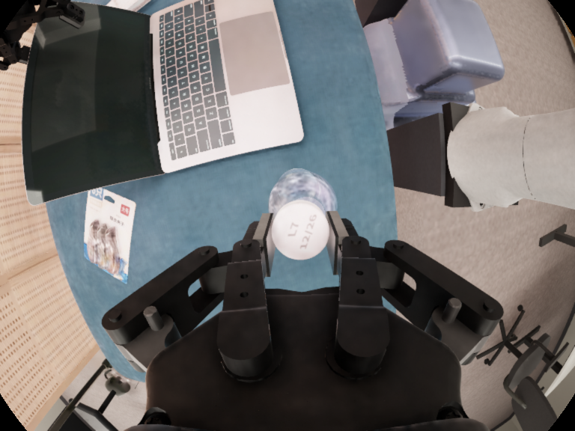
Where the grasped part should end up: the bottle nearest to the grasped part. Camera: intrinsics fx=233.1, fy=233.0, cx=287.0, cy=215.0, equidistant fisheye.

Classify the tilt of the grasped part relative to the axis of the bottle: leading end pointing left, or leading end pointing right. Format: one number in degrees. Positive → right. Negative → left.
2
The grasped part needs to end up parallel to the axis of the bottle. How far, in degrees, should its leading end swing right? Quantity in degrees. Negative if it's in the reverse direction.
-2
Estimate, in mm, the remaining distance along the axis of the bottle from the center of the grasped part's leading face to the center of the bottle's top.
Can't tell exactly from nearly end-on: probably 1 to 18 mm. A side view would help.
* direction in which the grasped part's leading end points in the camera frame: [0.04, -0.13, 0.99]
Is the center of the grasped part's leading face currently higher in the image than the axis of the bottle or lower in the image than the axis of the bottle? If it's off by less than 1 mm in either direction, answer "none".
lower
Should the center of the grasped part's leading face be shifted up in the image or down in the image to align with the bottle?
up
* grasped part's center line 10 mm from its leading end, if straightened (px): (301, 230)
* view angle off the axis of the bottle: 12 degrees
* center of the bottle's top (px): (306, 216)
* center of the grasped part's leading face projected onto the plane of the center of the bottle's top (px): (299, 220)
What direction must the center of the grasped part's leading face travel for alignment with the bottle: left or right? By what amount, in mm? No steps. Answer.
4.7 mm right
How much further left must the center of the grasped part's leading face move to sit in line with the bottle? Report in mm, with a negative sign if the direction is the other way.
-4.7
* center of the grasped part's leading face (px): (300, 226)
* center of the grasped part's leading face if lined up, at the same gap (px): (308, 221)
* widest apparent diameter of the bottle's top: 39 px
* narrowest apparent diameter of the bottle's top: 37 px
